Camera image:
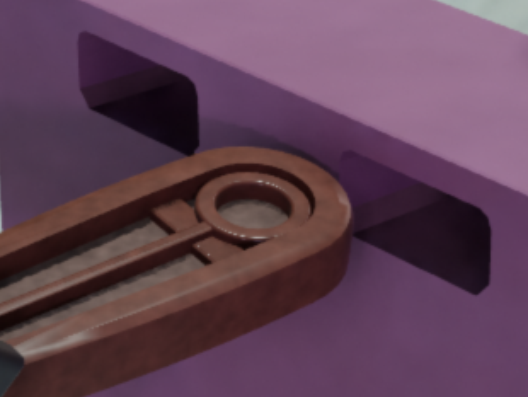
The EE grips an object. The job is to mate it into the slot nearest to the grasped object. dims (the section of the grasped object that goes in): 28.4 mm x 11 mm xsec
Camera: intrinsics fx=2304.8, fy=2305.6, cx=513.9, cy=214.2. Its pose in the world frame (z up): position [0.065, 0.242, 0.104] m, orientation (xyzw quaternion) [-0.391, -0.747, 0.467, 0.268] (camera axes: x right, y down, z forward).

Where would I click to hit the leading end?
(328, 197)
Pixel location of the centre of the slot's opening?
(412, 221)
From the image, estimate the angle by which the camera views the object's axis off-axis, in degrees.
55.1°
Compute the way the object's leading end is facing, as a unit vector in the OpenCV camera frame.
[0.71, -0.32, 0.63]
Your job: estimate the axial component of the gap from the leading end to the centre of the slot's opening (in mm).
3 mm
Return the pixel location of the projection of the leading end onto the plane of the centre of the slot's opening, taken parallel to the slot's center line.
(343, 192)
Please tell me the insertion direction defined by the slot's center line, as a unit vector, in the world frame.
[-0.98, 0.19, 0.00]
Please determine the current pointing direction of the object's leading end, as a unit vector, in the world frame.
[-0.98, 0.20, 0.05]
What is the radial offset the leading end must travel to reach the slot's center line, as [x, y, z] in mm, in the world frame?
[2.7, 14.1, 0.4]
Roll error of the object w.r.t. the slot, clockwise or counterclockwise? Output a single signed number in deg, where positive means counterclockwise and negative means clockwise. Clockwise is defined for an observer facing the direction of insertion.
-12.4
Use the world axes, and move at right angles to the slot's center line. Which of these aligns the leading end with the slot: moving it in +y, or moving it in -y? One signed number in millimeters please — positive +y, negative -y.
+14
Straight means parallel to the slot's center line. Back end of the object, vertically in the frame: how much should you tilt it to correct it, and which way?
1.9°, up
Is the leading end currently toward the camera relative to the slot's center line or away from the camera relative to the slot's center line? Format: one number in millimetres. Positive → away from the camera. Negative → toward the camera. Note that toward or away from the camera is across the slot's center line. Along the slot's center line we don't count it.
+12
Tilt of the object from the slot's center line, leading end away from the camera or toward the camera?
Toward
